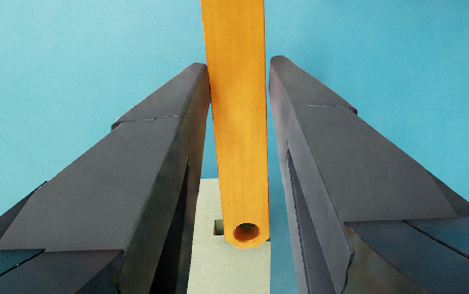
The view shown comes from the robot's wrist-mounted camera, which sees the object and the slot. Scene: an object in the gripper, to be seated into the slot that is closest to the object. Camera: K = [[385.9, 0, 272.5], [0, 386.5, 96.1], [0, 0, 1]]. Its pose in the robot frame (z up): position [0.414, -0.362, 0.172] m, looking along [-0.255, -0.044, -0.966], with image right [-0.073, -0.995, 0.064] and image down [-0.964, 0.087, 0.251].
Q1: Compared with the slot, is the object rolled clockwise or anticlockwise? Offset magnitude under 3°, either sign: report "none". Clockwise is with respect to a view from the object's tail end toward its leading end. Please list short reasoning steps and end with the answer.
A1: Across its leading end, its midline runs from (234, 241) to (261, 240)
Matched to the slot, that would run from (234, 241) to (261, 240)
So it's rolled about 0°
Answer: none

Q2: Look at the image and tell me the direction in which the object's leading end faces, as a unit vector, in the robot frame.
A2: [-0.97, 0.04, -0.24]

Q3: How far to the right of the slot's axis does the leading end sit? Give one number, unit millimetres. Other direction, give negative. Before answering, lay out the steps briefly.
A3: Leading end at (247, 241), slot at (235, 226)
Gap along the axis ≈ 2.1 mm
Pushed straight in, it lands at (248, 245)
Its miss has a component of 11.8 px to the right
Scale that way ≈ 3.0 px/mm
Offset = 11.8 / 3.0 = 3.9 mm
Answer: 3.9

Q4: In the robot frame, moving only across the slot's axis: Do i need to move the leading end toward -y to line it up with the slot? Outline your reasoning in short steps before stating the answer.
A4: Move to the right ≈ -3.9 mm, along [-0.05, -1.00, -0.04]
Move away from the viewer ≈ 7.8 mm, along [0.32, 0.02, -0.95]
y: -3.9 × -1.0 + 7.8 × 0.02 = 4.1 mm
Answer: No

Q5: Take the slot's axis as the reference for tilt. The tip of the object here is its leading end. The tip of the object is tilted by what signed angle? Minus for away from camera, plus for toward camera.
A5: +4°

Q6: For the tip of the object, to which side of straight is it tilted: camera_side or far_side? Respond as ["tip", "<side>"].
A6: ["tip", "camera_side"]

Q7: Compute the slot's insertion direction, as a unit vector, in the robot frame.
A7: [-0.95, 0.06, -0.31]

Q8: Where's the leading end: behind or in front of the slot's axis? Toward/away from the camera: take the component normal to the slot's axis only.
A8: In front

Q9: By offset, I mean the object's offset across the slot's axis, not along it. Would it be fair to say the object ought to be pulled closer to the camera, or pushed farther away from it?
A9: pushed

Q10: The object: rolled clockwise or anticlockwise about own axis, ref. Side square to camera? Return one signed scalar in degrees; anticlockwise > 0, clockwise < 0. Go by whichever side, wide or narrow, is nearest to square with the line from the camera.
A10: -3

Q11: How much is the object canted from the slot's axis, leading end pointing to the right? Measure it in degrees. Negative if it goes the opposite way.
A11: 1

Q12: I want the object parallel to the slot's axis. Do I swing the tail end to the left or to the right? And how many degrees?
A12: 1° right

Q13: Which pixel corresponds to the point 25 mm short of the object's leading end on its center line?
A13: (244, 181)

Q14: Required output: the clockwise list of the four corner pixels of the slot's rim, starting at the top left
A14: (214, 219), (256, 217), (257, 233), (213, 235)

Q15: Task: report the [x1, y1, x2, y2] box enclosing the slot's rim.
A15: [213, 217, 257, 235]

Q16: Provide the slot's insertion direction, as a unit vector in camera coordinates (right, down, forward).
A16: [-0.02, 0.84, 0.54]

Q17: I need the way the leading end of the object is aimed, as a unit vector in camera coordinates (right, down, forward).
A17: [0.01, 0.88, 0.48]

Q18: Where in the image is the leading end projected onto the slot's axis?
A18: (235, 222)

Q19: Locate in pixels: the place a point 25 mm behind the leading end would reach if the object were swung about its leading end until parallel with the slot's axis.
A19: (246, 186)
